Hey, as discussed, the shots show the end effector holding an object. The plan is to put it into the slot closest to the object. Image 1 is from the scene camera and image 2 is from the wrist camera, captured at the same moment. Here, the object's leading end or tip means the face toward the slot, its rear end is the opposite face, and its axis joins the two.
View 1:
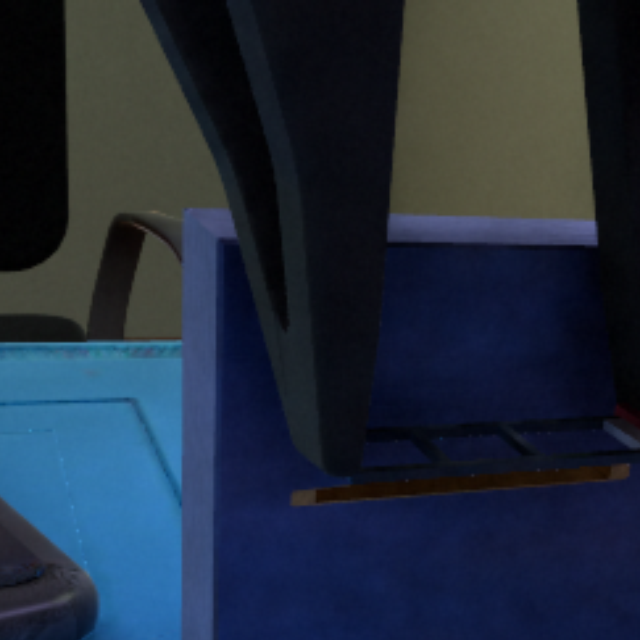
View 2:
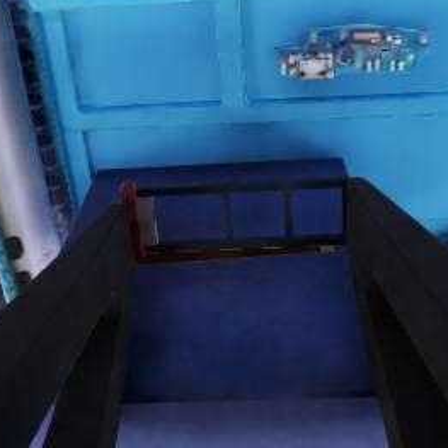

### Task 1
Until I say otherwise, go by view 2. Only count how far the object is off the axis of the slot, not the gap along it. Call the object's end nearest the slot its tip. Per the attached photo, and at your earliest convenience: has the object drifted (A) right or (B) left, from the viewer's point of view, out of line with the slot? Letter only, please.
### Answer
A
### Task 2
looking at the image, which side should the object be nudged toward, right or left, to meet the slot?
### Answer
left
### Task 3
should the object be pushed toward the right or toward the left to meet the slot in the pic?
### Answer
toward the left
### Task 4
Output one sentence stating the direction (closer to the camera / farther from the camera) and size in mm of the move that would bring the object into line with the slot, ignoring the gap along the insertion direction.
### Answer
Move it 12.1 mm farther from the camera.
